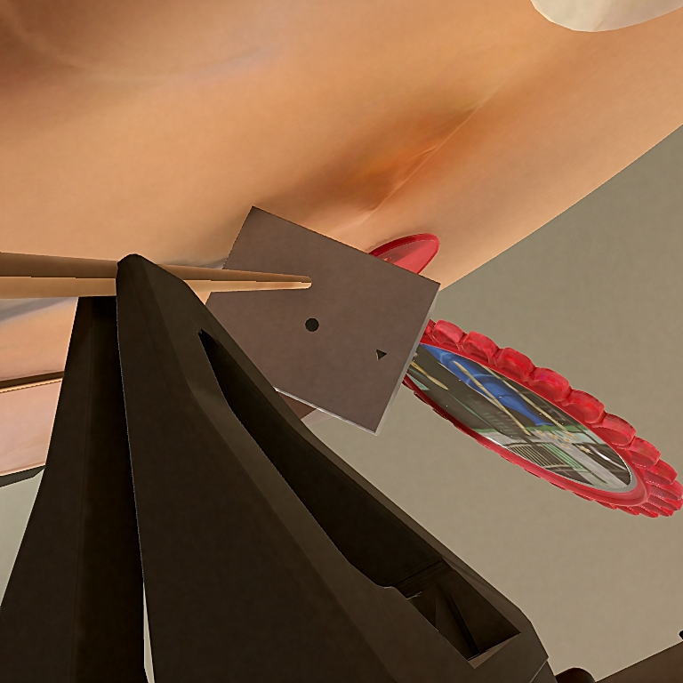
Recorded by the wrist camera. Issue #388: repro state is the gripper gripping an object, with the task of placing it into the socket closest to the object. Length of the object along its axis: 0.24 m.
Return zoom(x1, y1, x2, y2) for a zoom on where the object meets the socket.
zoom(250, 250, 380, 380)
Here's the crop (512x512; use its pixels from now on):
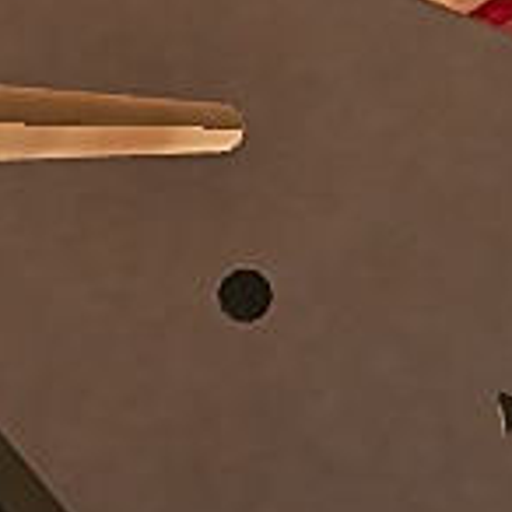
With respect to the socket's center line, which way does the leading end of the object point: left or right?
right
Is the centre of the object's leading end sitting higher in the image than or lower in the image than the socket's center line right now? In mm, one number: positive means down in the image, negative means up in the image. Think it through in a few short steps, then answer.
Leading end at x=220, y=127, socket at x=245, y=295
Gap along the axis ≈ 32.4 mm
Pushed straight in, it lands at x=265, y=210
Its miss has a component of 85.3 px up in the image
Scale that way ≈ 10.48 px/mm
Offset = 85.3 / 10.48 = 8.1 mm
So: -8.1
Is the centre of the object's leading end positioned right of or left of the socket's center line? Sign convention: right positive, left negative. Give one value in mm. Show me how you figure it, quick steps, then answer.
Leading end at x=220, y=127, socket at x=245, y=295
Gap along the axis ≈ 32.4 mm
Pushed straight in, it lands at x=265, y=210
Its miss has a component of 19.5 px right
Scale that way ≈ 10.62 px/mm
Offset = 19.5 / 10.62 = 1.8 mm
So: 1.8
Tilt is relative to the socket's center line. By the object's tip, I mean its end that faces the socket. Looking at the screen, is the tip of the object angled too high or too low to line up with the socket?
Too high
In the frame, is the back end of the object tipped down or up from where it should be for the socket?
down
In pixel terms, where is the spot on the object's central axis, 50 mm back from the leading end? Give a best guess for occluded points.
x=40, y=123
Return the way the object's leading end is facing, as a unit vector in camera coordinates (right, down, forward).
[0.18, -0.08, 0.98]
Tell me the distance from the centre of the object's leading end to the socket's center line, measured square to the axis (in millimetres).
8.3 mm
